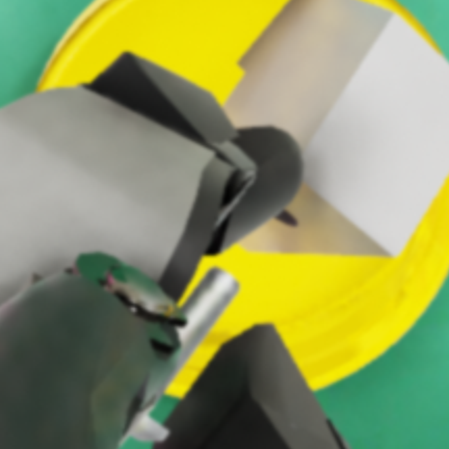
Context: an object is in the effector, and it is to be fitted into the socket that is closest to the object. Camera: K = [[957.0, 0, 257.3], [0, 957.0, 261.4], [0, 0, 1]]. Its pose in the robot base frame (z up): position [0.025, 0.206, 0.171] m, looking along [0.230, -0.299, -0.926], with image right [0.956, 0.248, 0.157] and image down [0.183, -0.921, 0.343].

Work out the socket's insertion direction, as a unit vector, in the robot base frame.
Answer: [0.41, 0.82, -0.39]

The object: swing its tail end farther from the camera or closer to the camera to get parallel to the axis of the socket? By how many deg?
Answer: closer, 1°

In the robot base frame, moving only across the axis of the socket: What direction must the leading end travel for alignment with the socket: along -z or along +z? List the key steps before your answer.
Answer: Move right ≈ 1.0 mm, along [0.90, -0.30, 0.31]
Move farther from the camera ≈ 4.6 mm, along [0.13, -0.48, -0.87]
z: 1.0 × 0.31 + 4.6 × -0.87 = -3.7 mm
=> -z

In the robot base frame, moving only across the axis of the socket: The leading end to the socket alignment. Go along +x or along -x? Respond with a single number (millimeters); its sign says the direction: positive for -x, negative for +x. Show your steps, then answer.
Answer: Move right ≈ 1.0 mm, along [0.90, -0.30, 0.31]
Move farther from the camera ≈ 4.6 mm, along [0.13, -0.48, -0.87]
x: 1.0 × 0.9 + 4.6 × 0.13 = 1.5 mm
=> -1.5

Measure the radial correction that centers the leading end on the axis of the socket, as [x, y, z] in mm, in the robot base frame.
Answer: [1.6, -2.5, -3.7]

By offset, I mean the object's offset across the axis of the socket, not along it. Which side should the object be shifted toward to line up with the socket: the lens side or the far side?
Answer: the far side

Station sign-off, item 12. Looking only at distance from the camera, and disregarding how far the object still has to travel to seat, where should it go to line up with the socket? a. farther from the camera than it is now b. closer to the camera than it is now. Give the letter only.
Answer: a

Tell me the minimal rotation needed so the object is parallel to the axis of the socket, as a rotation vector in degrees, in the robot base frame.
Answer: [-1, 2, 3]
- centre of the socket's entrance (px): (278, 212)
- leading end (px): (227, 275)
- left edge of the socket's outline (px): (258, 199)
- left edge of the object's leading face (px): (212, 264)
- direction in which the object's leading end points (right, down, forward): [0.58, -0.79, 0.19]
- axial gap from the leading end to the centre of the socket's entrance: 11.7 mm
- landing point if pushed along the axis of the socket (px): (276, 200)
